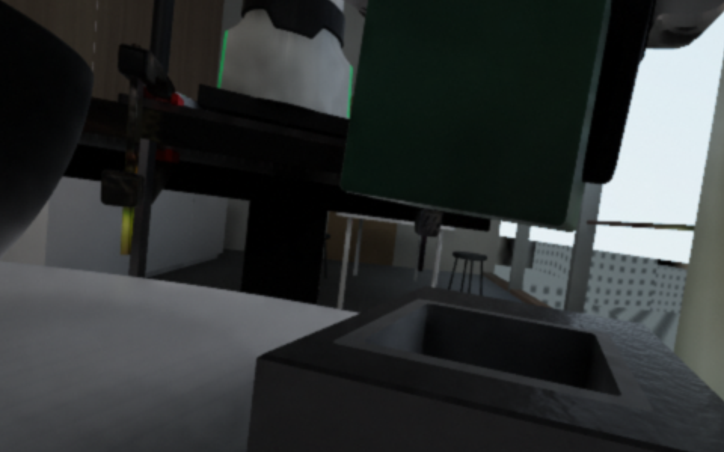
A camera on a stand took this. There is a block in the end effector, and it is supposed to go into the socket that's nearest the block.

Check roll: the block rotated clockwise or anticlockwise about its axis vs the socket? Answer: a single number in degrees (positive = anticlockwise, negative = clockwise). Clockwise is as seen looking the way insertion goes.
-6.6
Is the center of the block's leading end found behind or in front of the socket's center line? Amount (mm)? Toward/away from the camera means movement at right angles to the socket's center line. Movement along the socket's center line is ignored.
In front, 6 mm
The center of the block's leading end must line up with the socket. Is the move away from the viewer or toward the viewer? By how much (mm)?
Away, 6 mm
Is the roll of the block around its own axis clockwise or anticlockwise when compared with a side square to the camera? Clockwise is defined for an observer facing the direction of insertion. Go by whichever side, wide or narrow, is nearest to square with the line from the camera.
Clockwise
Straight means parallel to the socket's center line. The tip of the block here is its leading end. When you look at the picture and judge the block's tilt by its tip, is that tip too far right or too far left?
The tip is too far left.
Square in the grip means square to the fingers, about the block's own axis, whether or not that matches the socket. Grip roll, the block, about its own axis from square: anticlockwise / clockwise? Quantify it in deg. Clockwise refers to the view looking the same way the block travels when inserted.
Clockwise, 6.0°
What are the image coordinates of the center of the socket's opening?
(498, 336)
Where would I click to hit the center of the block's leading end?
(471, 214)
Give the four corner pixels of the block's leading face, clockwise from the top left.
(336, 190), (563, 227), (575, 233), (419, 207)
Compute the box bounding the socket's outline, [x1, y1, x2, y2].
[360, 303, 622, 397]
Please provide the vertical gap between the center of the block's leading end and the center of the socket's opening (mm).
24 mm
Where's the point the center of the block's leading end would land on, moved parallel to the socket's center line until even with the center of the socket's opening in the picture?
(454, 339)
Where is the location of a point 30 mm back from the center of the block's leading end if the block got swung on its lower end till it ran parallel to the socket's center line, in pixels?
(493, 52)
